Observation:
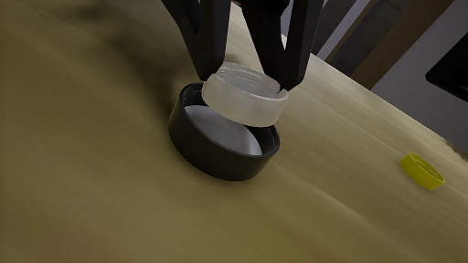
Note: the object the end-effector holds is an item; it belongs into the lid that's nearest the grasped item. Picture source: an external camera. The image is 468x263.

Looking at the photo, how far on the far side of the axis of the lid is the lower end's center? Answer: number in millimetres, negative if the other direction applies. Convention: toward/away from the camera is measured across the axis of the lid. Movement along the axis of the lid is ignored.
0.3

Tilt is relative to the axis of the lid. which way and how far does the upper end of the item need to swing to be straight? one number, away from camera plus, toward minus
-2°

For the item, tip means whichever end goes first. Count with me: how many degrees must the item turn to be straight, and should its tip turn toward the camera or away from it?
2 degrees, away from the camera.

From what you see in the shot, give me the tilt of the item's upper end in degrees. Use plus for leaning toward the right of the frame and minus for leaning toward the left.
-9°

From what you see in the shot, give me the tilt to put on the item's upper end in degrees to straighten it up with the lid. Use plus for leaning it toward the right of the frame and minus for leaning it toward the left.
9°

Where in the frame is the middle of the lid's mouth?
(233, 115)

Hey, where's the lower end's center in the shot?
(239, 105)

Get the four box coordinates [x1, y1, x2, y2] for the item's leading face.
[200, 86, 276, 128]

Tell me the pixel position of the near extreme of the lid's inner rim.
(216, 141)

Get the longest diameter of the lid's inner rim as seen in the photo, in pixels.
107 px

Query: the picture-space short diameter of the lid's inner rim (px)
52 px

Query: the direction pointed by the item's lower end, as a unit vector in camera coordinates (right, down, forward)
[-0.33, 0.81, 0.49]

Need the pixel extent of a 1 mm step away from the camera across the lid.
1.2

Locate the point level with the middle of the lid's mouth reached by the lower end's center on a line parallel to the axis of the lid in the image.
(233, 115)

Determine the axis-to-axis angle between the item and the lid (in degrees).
10 degrees
